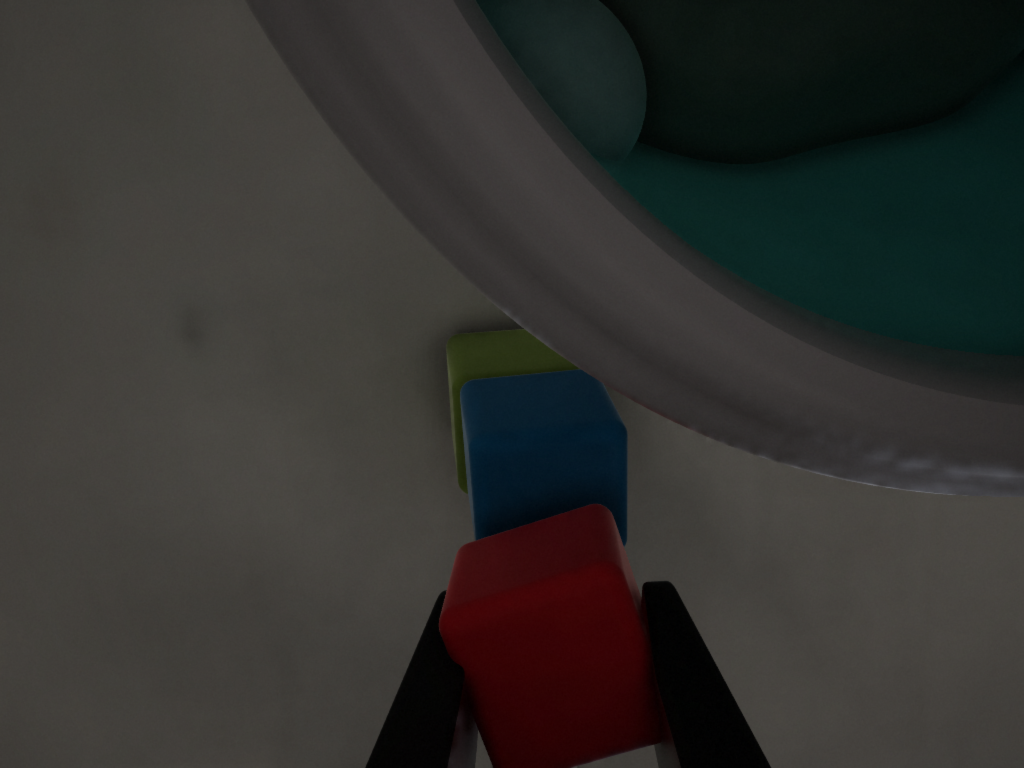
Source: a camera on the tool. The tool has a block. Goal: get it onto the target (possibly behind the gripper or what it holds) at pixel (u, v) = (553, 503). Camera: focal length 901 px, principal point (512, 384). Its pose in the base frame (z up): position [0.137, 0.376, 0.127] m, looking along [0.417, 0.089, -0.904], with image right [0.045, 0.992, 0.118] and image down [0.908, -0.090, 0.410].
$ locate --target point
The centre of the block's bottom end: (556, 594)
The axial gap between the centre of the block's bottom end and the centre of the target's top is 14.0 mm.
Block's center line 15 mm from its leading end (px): (556, 641)
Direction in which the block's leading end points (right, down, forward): [0.04, -0.21, 0.98]
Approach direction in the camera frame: [-0.12, -0.41, 0.90]
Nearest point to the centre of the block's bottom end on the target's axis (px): (567, 551)
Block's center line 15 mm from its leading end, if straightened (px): (573, 660)
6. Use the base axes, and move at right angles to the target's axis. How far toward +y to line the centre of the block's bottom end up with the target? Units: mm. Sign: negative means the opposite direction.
2.0
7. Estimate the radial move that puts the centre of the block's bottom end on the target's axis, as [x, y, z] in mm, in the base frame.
[-7.8, 2.0, 0.0]
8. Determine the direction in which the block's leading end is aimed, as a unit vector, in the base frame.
[0.22, 0.15, -0.97]
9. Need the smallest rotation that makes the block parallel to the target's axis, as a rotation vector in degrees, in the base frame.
[-9, 13, 0]
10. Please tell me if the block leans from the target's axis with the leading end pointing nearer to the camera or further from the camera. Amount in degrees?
14.1 deg further
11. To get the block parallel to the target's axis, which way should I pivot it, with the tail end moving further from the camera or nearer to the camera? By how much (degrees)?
14.1 deg further
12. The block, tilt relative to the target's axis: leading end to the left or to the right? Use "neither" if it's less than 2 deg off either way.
Right
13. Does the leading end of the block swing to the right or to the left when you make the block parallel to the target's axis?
Left
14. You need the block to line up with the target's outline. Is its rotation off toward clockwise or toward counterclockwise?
It's off toward counterclockwise.
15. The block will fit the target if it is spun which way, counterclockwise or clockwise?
clockwise
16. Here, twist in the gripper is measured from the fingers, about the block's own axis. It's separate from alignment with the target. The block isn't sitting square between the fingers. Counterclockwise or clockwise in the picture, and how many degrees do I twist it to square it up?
Clockwise, 15.4°
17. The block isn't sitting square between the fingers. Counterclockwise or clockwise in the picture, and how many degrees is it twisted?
Counterclockwise, 15.4°
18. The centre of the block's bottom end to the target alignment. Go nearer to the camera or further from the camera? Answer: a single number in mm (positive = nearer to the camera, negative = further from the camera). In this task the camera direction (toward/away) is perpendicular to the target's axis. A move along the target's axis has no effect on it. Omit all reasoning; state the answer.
7.3
